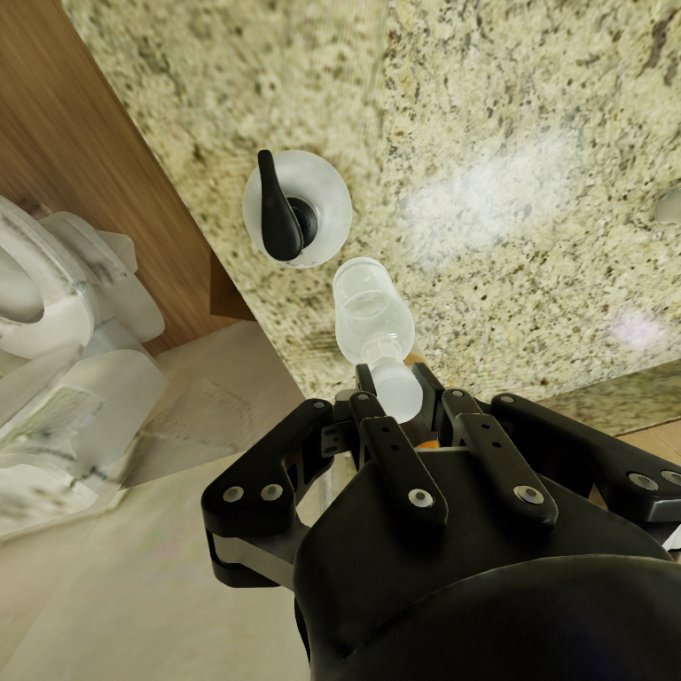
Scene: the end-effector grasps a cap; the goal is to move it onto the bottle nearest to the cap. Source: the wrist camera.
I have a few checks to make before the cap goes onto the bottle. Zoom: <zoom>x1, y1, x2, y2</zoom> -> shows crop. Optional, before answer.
<zoom>330, 320, 430, 420</zoom>
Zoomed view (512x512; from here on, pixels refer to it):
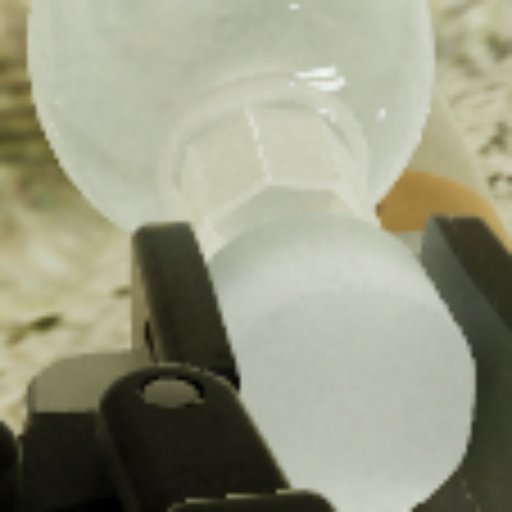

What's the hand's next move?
Swing the cap's back end 4° left and 12° away from the camera, pivoting on its leading end. Move the cap 2 mm away from the camera. Then push it straight on.
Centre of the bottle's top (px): (286,254)
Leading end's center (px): (307,330)
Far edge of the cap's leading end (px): (340,437)
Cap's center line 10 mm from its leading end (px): (325,373)
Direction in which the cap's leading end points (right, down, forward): [-0.04, -0.32, 0.95]
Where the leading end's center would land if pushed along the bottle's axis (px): (281,243)
